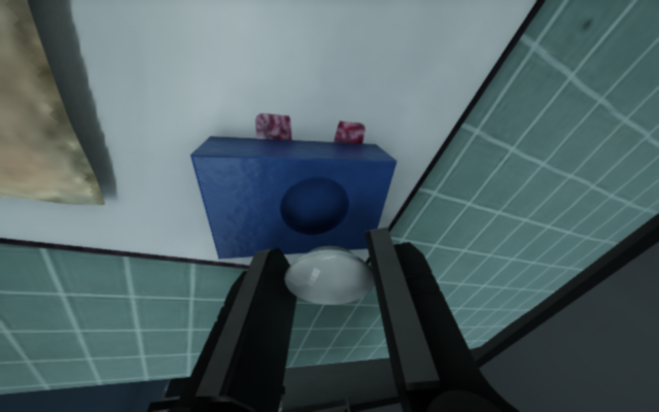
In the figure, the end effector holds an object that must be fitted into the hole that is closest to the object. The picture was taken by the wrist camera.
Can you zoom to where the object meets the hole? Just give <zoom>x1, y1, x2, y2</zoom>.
<zoom>220, 120, 400, 300</zoom>
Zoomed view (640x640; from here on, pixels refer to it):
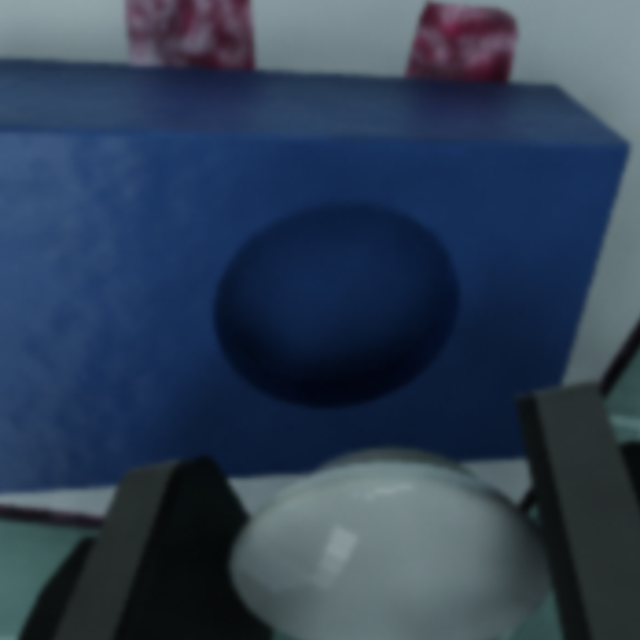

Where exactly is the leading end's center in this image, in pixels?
(392, 510)

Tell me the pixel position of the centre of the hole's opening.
(340, 314)

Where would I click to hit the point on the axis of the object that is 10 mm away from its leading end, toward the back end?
(391, 607)

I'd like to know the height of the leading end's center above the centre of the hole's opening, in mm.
34.8

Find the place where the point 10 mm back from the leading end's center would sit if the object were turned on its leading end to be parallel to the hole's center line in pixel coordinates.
(414, 599)

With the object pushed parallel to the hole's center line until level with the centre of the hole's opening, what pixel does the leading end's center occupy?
(343, 314)

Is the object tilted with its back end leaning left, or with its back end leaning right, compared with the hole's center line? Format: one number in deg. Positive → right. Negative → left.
-12

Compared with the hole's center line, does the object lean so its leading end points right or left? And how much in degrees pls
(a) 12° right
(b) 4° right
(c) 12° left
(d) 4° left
a

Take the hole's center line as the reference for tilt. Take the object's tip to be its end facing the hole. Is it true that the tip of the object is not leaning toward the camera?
No

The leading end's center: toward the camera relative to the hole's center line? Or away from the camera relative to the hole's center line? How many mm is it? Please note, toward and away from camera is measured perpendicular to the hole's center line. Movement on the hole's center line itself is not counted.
0.2 mm away

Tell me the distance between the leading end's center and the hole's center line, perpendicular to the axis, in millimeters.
0.5
